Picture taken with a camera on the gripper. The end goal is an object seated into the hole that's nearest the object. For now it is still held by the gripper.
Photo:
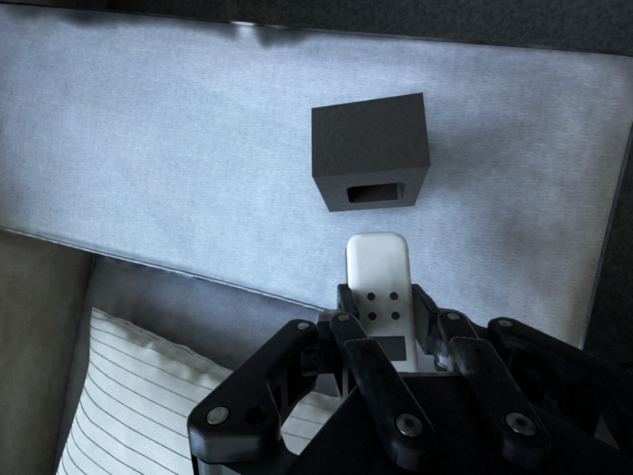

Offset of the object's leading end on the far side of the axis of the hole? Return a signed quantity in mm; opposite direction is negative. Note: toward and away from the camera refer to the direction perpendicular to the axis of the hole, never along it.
-1.6
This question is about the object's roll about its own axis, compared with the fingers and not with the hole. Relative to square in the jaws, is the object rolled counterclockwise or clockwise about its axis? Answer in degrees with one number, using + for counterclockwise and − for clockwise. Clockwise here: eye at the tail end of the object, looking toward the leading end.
0
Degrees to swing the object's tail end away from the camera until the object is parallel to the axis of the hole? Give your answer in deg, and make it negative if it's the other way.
-1
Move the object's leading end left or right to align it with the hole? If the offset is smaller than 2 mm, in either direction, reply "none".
Right
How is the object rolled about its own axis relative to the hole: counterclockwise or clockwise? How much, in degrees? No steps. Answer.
10° clockwise
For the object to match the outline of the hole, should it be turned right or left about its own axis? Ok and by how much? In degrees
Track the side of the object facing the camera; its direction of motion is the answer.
10° left
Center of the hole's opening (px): (375, 193)
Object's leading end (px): (373, 235)
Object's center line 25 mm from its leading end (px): (376, 277)
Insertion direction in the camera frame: [-0.01, -0.97, 0.23]
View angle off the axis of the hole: 68°
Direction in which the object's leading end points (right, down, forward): [-0.02, -0.98, 0.22]
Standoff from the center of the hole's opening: 27.5 mm
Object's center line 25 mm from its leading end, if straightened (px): (376, 277)
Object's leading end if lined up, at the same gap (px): (378, 236)
